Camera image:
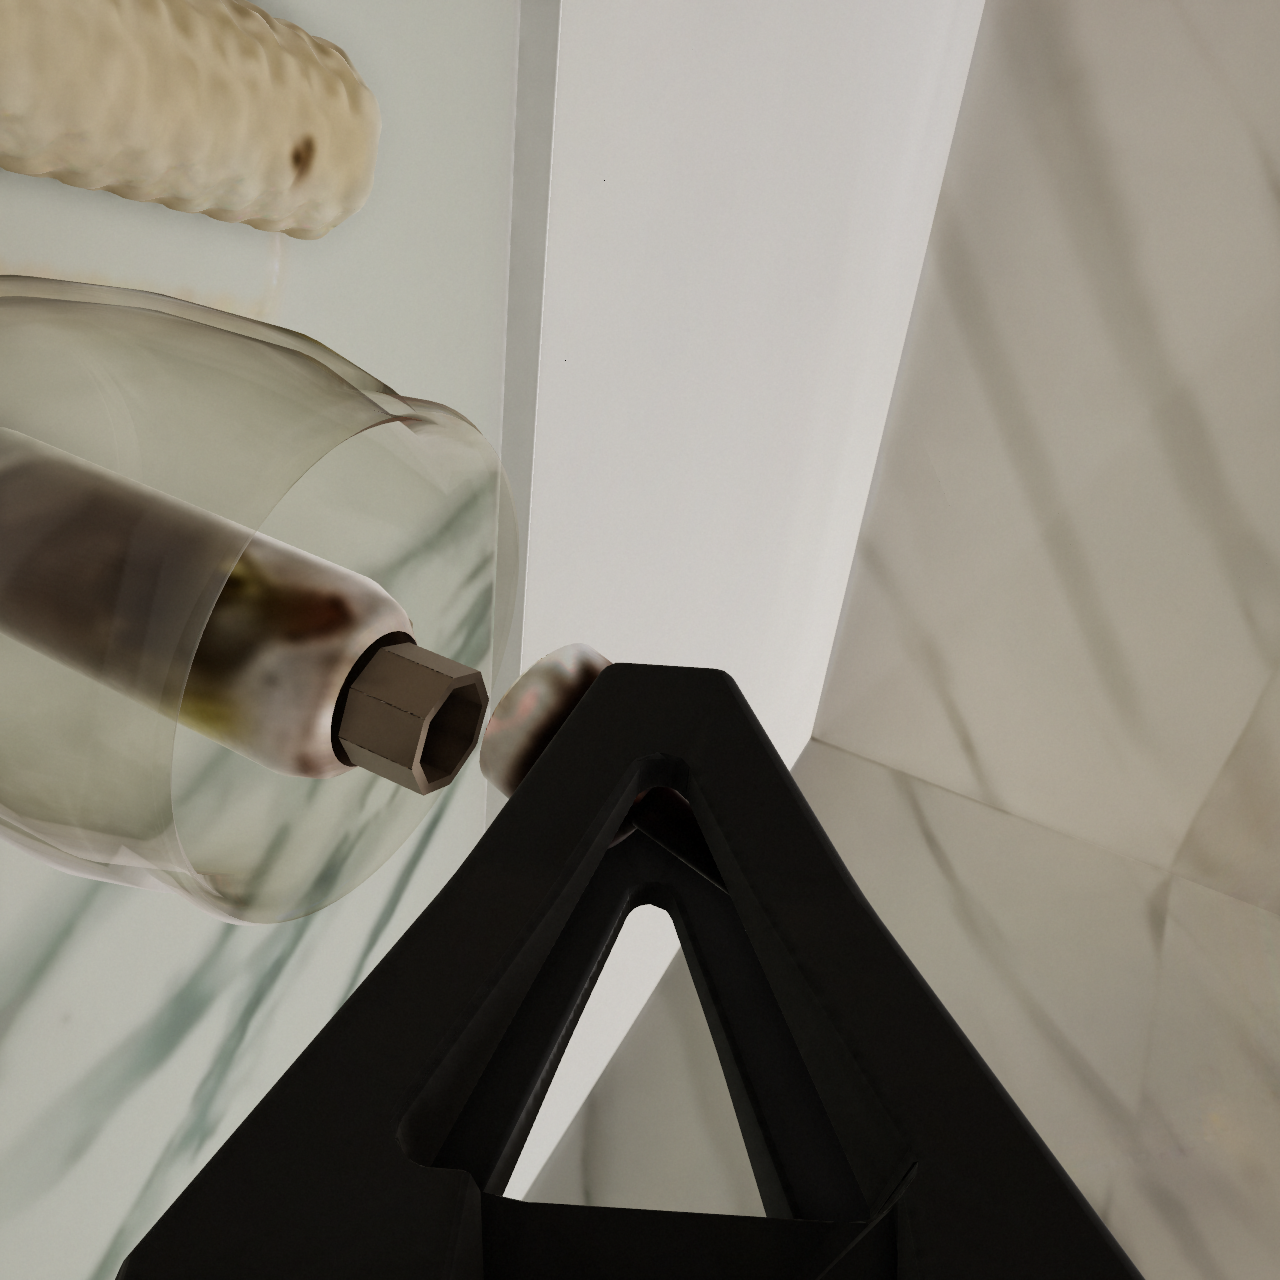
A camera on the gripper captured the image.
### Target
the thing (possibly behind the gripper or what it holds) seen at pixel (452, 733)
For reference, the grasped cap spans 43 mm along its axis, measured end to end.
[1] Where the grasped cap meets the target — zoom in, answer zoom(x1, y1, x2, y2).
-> zoom(230, 380, 840, 990)
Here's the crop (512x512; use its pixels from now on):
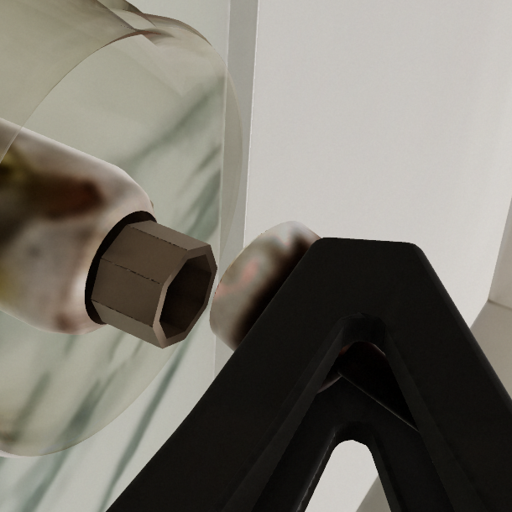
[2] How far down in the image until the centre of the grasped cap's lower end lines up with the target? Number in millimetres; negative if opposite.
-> +6.4
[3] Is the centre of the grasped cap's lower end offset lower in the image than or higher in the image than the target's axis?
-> Higher
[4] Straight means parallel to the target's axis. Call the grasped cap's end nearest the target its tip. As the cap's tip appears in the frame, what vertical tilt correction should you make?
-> Tip tilted down
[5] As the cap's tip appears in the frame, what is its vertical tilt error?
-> Tip tilted up
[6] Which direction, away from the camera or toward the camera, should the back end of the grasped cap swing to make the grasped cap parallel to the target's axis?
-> Away
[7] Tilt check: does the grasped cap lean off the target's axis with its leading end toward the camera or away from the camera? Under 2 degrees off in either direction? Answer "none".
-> Away
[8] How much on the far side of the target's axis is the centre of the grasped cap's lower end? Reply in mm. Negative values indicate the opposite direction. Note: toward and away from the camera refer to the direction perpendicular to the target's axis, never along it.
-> +5.8
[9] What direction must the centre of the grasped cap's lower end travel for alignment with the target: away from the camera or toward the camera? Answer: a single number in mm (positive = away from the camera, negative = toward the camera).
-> -5.8
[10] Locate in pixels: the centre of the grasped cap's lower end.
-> (255, 276)
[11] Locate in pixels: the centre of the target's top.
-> (186, 296)
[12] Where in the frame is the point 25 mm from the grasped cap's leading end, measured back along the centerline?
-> (385, 381)
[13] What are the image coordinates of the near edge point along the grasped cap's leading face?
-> (225, 259)
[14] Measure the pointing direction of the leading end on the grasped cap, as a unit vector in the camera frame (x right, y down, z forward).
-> [-0.73, -0.54, 0.42]
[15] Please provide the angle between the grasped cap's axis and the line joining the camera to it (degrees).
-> 63.3 degrees
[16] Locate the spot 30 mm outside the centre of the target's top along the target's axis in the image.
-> (379, 379)
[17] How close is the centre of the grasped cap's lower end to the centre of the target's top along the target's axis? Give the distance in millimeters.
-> 6.1 mm
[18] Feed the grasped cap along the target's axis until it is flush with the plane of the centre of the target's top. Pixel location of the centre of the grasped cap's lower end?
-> (220, 261)
